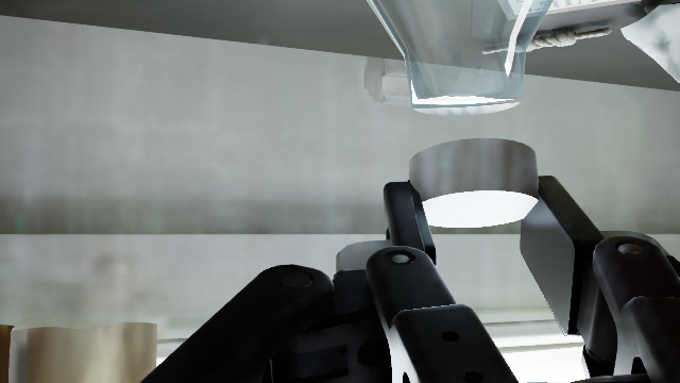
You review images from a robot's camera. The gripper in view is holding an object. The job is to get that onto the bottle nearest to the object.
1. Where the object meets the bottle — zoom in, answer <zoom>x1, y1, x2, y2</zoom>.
<zoom>340, 40, 570, 270</zoom>
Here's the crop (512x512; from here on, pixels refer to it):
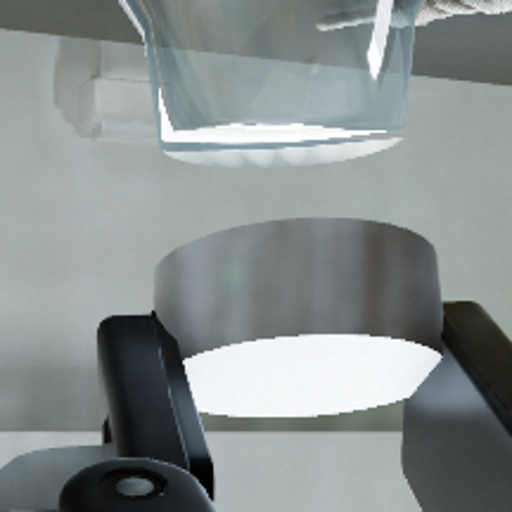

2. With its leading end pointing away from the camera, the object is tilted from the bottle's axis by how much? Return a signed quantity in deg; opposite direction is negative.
+11

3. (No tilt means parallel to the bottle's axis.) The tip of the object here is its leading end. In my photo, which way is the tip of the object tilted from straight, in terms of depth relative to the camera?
Away from the camera

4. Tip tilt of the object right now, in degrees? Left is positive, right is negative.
+2°

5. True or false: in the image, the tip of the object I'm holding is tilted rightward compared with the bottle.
False

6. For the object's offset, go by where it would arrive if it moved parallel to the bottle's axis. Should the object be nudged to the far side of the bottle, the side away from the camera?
No

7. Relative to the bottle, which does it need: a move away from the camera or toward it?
toward

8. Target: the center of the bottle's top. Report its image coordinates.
(281, 141)

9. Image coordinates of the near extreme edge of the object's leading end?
(289, 218)

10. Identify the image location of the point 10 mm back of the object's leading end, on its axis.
(299, 361)

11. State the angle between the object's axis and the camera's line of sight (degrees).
70

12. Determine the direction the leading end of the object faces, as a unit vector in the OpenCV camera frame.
[-0.01, -0.95, 0.31]

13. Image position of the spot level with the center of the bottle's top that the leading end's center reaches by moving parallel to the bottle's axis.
(288, 152)

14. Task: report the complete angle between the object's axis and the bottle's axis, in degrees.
12
